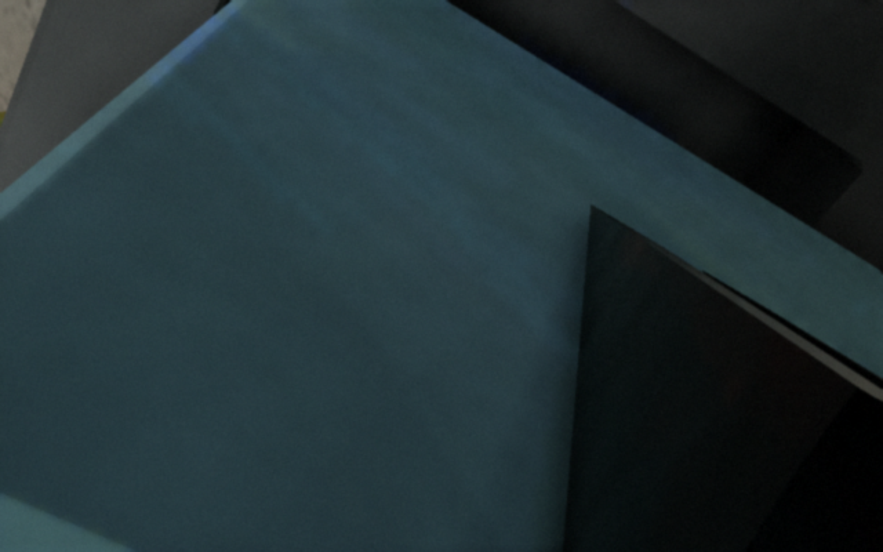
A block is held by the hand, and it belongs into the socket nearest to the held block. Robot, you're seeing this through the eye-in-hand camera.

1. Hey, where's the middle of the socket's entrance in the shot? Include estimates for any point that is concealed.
(447, 261)
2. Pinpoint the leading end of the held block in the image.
(453, 342)
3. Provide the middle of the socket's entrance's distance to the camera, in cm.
8.8 cm
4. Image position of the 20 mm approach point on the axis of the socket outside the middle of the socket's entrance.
(459, 386)
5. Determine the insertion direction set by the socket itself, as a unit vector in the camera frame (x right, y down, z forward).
[-0.04, -0.53, 0.85]
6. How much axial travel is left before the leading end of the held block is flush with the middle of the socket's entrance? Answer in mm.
8.0 mm
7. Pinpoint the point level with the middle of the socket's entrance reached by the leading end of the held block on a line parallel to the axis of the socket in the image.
(449, 296)
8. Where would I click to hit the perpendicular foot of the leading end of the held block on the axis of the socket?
(451, 305)
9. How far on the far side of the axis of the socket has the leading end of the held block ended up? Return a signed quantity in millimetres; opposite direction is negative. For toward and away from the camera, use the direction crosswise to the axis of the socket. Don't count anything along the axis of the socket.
4.3
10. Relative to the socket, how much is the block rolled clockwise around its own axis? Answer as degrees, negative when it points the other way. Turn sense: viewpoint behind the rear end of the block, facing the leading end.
-1
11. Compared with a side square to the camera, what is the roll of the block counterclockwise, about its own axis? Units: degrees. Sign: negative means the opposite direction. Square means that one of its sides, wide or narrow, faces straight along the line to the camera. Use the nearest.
-27
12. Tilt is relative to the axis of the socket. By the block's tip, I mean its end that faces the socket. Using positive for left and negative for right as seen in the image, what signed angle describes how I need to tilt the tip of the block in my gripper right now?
6°
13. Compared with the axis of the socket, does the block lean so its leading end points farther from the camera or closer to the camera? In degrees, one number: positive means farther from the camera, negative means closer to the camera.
2
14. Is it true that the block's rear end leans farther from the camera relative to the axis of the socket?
No
